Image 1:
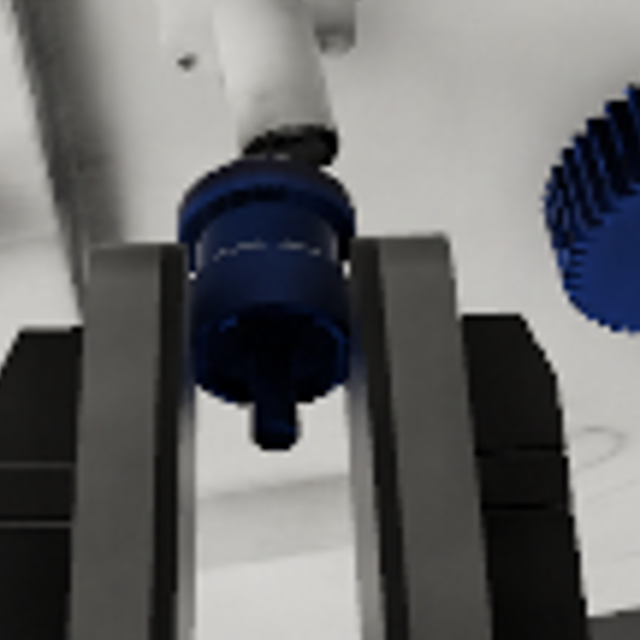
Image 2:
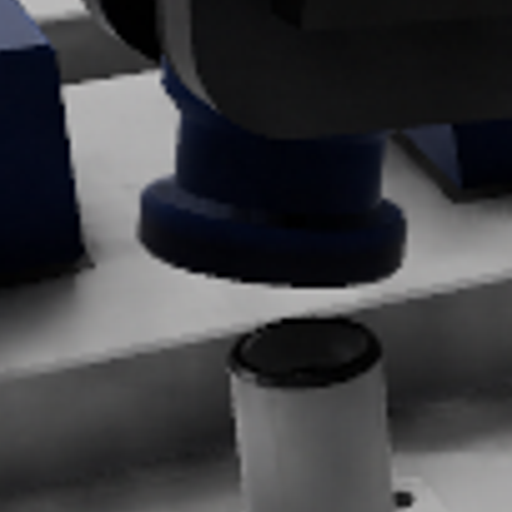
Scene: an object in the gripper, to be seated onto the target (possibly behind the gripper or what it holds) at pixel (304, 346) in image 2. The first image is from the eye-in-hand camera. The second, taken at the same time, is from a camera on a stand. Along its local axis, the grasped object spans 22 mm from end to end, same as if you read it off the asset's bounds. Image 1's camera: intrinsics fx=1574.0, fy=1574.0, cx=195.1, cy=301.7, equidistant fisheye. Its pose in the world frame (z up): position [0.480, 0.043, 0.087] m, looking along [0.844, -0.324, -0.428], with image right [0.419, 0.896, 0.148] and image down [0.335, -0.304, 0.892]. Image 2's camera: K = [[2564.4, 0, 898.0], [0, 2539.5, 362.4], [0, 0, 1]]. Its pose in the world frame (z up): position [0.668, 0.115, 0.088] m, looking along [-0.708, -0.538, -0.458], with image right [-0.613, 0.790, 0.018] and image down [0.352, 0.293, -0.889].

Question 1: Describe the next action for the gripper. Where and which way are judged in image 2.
Tilt the object's tail end 11 degrees left and 11 degrees closer to the camera, pivoting on its leading end. Move the object 1.3 mm right and 2.7 mm closer to the camera. Then slide it straight on.
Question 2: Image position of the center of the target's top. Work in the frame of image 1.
(291, 158)
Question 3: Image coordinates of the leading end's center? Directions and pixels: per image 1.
(265, 213)
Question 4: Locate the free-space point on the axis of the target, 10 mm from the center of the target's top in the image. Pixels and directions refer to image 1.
(313, 265)
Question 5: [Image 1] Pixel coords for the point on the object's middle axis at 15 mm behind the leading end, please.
(272, 363)
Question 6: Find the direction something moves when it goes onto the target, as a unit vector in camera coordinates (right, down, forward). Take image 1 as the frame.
[-0.15, -0.89, 0.43]
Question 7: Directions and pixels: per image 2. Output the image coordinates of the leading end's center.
(271, 256)
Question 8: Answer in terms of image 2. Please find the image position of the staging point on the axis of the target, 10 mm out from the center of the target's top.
(288, 182)
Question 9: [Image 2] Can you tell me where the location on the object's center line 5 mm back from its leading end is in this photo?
(279, 169)
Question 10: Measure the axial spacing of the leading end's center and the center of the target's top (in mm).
4.5
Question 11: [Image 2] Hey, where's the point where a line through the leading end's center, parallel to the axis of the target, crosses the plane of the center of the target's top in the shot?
(278, 327)
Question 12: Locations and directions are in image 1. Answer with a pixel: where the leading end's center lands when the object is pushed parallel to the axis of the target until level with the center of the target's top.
(256, 166)
